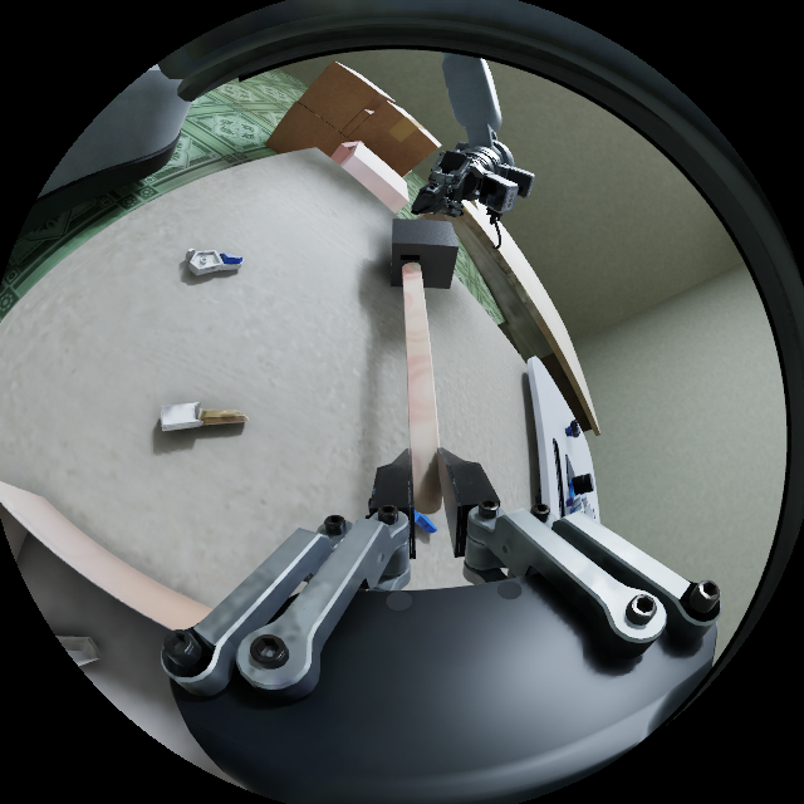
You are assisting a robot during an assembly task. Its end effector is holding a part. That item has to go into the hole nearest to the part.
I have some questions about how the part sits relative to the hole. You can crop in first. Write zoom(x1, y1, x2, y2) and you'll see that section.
zoom(340, 220, 470, 350)
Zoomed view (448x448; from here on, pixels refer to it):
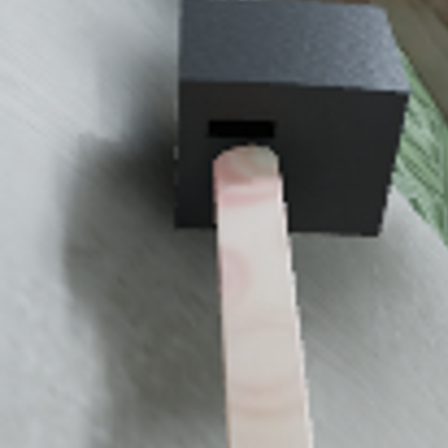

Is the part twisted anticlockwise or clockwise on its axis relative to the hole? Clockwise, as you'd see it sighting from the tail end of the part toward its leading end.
Anticlockwise

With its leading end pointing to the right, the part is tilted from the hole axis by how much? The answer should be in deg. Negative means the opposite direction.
-1
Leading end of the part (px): (245, 151)
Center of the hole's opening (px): (241, 129)
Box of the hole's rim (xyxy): [206, 118, 276, 139]
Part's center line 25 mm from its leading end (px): (250, 213)
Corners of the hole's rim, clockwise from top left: (207, 118), (276, 121), (274, 139), (206, 137)
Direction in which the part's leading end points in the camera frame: [-0.02, -0.87, 0.49]
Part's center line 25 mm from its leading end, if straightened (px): (249, 217)
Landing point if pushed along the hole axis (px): (243, 134)
